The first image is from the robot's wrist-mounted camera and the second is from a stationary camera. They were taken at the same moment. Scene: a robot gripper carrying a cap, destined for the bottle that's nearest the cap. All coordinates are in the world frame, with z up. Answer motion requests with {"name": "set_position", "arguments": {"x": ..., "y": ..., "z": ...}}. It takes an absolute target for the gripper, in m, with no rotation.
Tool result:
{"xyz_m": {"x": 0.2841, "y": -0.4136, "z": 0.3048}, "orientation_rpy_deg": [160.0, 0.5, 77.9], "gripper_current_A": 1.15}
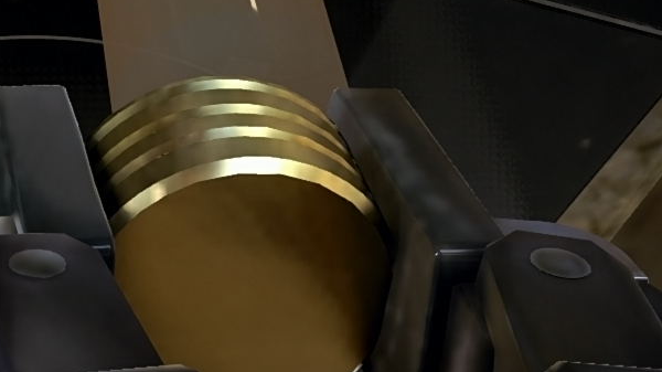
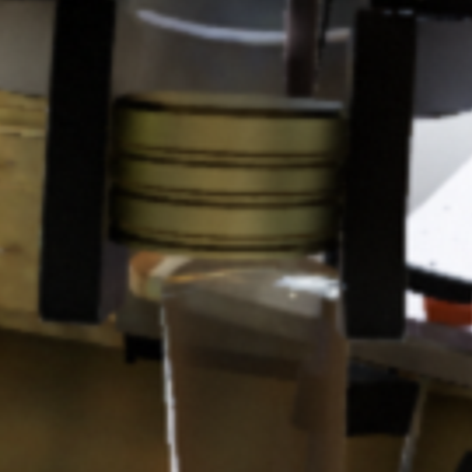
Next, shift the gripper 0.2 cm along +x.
{"name": "set_position", "arguments": {"x": 0.2861, "y": -0.4136, "z": 0.3048}}
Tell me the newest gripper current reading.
1.15 A
